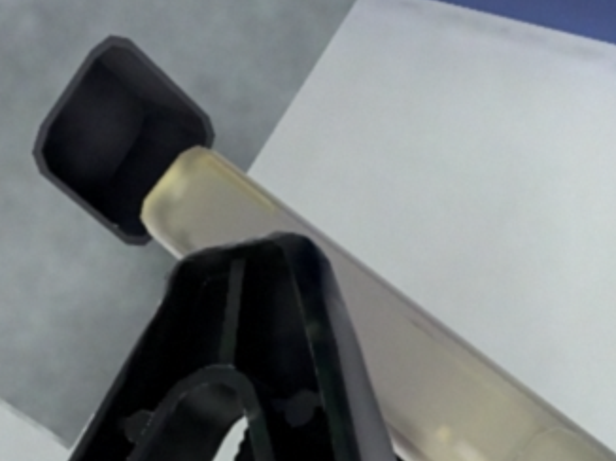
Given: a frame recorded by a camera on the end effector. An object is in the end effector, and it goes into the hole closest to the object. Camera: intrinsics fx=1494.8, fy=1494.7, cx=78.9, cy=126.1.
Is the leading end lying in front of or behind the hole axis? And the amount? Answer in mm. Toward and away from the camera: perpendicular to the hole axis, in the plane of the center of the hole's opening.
behind, 1.6 mm

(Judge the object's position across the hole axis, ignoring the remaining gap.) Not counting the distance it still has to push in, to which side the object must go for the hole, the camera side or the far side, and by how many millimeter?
To the camera side, 1.6 mm.

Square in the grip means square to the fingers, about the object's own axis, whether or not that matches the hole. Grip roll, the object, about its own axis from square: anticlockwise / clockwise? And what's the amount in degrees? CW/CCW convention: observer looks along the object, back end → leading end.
clockwise, 1°

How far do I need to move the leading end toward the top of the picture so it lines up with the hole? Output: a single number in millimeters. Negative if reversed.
3.0

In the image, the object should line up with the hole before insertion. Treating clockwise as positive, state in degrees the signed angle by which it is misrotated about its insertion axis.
-3°

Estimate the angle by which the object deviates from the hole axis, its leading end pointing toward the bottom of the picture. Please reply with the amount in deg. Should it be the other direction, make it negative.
-12

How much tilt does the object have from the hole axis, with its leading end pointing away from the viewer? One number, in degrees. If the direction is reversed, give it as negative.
3

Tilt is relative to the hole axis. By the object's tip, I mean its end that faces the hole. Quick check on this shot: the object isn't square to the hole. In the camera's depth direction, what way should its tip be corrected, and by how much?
Toward the camera, 3°

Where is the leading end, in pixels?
[198, 203]

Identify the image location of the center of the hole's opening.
[127, 143]

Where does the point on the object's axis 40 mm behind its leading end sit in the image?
[476, 431]

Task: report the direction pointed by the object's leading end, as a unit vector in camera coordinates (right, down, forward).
[-0.47, -0.40, 0.79]

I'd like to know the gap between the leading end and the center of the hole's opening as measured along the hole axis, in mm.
11.3 mm

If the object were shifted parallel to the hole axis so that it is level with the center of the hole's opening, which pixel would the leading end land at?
[127, 174]
